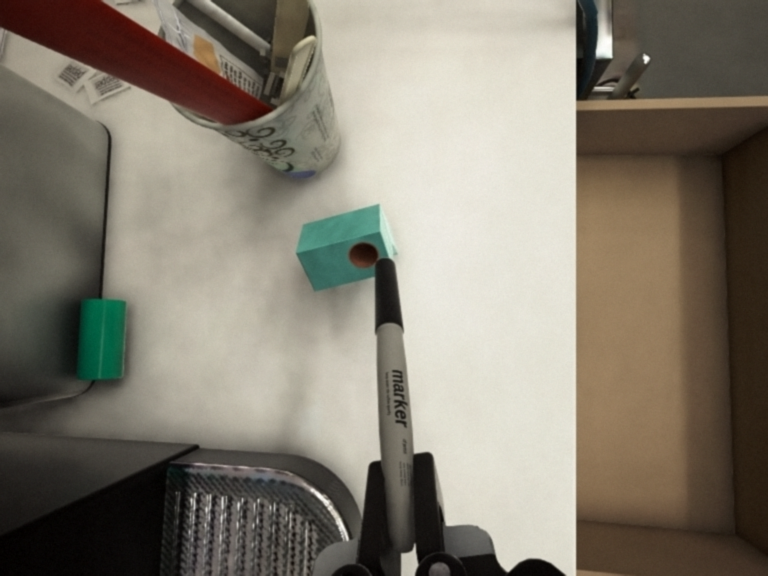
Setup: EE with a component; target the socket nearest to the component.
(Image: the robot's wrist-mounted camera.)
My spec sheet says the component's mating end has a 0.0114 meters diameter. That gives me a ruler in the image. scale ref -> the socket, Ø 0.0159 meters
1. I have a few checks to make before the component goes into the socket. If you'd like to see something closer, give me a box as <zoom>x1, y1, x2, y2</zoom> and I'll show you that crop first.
<zoom>310, 190, 420, 300</zoom>
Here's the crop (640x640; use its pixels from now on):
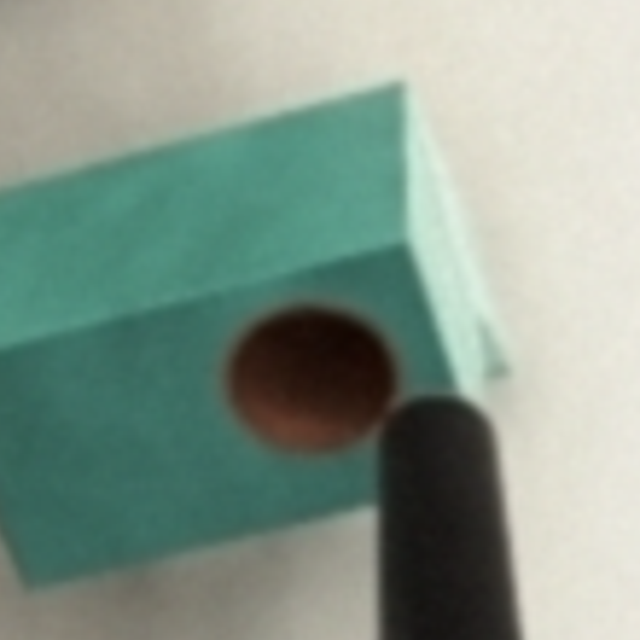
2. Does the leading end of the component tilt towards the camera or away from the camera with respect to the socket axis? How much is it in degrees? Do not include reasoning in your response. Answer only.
1° towards
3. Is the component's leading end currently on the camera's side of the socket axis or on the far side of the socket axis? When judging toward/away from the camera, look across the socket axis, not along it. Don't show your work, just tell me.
camera's side
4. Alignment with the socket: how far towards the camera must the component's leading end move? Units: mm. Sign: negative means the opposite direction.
-5.7
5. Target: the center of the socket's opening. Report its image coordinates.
(312, 380)
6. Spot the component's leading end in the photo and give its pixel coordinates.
(436, 428)
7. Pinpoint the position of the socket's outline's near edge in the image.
(311, 309)
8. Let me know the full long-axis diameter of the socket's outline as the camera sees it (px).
164
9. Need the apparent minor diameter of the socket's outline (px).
137
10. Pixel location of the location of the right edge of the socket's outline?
(394, 380)
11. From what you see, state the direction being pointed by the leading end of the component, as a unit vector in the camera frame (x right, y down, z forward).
[-0.04, -0.62, 0.79]
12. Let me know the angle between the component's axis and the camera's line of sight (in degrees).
35
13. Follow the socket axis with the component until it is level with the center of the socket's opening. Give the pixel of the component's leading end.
(432, 329)
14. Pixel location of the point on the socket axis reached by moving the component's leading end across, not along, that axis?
(309, 480)
